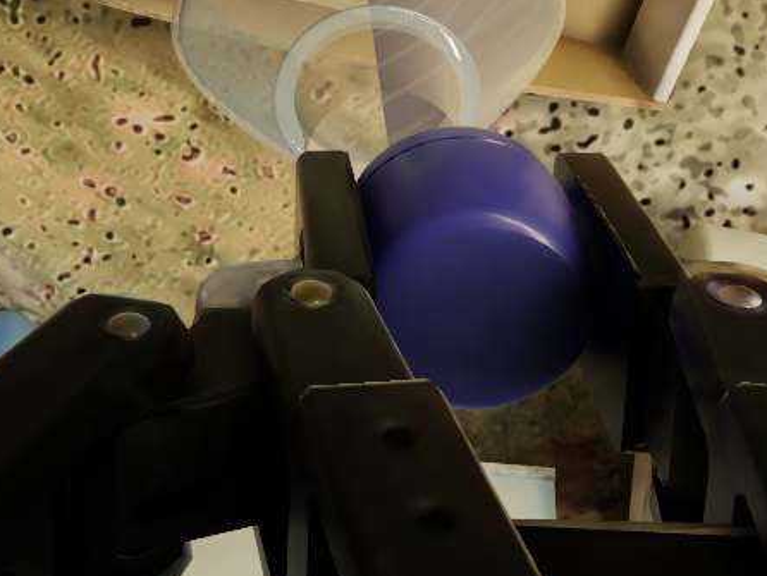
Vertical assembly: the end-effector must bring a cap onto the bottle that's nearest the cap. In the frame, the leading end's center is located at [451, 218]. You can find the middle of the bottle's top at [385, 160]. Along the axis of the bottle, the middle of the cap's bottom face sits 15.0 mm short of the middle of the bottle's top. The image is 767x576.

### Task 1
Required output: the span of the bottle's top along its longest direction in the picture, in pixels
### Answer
159 px
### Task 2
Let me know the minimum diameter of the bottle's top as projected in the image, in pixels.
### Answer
134 px
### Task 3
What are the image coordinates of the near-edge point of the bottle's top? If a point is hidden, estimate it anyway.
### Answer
[372, 91]
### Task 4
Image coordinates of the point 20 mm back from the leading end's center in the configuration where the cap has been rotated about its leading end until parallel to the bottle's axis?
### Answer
[471, 313]
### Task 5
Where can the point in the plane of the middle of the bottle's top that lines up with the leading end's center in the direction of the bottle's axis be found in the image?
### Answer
[439, 160]
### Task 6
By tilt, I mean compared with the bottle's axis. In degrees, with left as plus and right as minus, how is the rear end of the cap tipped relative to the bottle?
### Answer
-2°
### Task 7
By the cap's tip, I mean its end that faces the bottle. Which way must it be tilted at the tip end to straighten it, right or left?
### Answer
right
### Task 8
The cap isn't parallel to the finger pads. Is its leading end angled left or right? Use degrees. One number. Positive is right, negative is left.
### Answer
0
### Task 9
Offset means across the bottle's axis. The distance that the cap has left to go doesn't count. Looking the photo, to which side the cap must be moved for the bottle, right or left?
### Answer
Left
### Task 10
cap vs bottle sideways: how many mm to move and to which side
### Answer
7.8 mm, left
